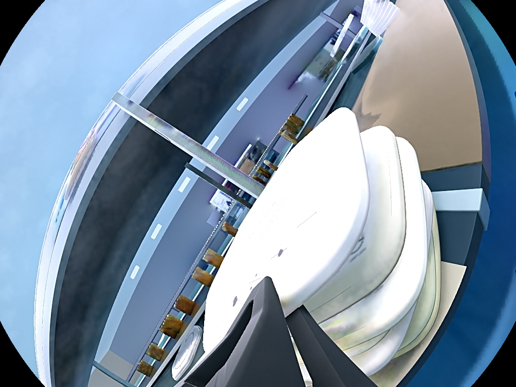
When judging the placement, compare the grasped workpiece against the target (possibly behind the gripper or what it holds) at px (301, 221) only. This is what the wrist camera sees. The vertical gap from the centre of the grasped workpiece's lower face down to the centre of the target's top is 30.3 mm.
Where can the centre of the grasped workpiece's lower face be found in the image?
(270, 224)
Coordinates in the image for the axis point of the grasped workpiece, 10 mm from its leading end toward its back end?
(262, 219)
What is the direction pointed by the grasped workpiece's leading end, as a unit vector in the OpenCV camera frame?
[0.84, 0.52, 0.11]
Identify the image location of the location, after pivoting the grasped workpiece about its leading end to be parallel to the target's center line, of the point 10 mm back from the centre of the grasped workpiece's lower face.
(262, 219)
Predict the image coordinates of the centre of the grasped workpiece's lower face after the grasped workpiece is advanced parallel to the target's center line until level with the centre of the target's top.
(294, 239)
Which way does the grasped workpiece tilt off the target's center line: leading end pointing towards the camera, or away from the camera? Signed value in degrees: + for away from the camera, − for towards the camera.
0
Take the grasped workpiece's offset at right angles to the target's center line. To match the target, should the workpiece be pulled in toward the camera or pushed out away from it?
Pushed out
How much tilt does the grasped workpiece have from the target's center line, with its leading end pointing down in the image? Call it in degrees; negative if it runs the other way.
-1
